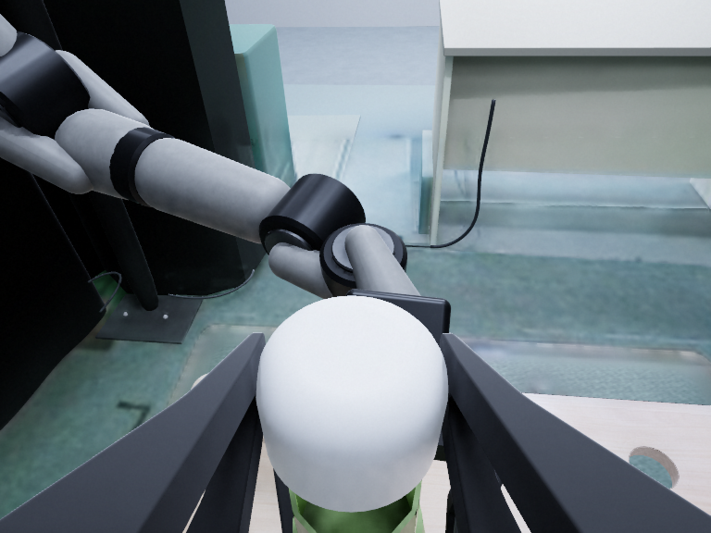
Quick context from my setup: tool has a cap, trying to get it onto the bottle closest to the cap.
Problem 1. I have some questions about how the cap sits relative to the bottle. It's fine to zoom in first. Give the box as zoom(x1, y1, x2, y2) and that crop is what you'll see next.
zoom(240, 243, 530, 533)
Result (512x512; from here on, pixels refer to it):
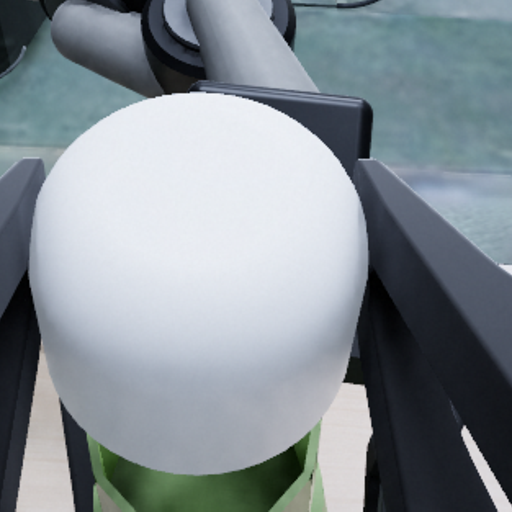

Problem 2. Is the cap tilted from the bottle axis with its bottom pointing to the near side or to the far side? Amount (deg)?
Far side, 1 degree

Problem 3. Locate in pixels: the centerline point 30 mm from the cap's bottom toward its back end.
[201, 182]

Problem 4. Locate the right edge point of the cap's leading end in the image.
[348, 311]

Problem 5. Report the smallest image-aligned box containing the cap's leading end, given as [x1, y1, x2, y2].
[44, 198, 349, 476]

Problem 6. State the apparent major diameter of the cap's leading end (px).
307 px

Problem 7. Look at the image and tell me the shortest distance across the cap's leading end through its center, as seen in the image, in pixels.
277 px

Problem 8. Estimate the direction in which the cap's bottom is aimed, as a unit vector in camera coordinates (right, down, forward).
[-0.02, 0.75, 0.66]

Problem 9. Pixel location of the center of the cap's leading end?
[197, 319]

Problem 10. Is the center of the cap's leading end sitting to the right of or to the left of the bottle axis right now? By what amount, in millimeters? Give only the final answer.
Right, 0.2 mm

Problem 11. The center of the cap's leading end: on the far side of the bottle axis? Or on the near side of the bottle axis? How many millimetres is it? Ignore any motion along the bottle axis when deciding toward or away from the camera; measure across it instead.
Far side, 2.3 mm

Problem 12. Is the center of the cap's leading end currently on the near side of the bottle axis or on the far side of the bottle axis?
Far side

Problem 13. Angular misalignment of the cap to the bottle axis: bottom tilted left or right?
Left

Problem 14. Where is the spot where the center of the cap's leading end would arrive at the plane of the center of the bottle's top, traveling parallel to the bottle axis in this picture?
[203, 403]

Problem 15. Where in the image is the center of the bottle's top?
[203, 416]

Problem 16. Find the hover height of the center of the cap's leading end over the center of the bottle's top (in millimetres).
24.2 mm
